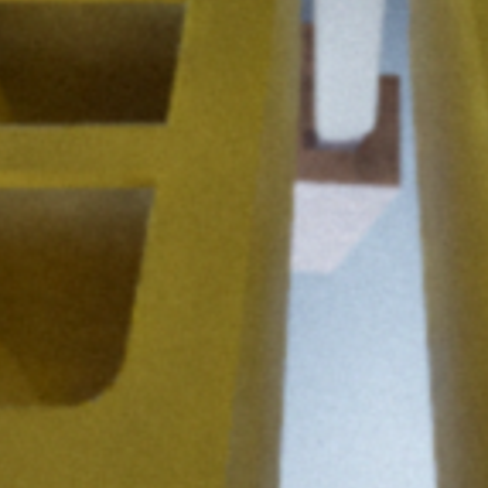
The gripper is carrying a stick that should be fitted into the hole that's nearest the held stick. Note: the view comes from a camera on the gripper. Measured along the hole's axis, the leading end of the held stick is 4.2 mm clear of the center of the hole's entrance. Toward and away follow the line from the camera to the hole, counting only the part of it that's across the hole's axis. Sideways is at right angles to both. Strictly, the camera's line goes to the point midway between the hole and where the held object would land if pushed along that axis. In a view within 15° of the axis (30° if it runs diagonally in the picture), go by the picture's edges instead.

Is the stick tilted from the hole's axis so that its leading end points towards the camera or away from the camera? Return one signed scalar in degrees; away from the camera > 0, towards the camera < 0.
-1
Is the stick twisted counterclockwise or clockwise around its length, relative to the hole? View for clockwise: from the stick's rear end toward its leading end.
Counterclockwise
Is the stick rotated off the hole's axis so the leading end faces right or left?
Right
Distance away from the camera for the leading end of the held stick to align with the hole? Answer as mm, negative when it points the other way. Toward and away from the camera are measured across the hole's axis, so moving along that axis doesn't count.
0.1
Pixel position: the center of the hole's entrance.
(337, 140)
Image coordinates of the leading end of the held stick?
(345, 134)
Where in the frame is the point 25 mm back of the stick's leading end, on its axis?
(348, 41)
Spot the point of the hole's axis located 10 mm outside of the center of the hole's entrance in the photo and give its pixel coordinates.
(350, 117)
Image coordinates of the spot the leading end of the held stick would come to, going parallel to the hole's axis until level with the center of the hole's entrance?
(339, 143)
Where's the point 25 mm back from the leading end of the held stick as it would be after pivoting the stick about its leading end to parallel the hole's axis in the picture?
(384, 70)
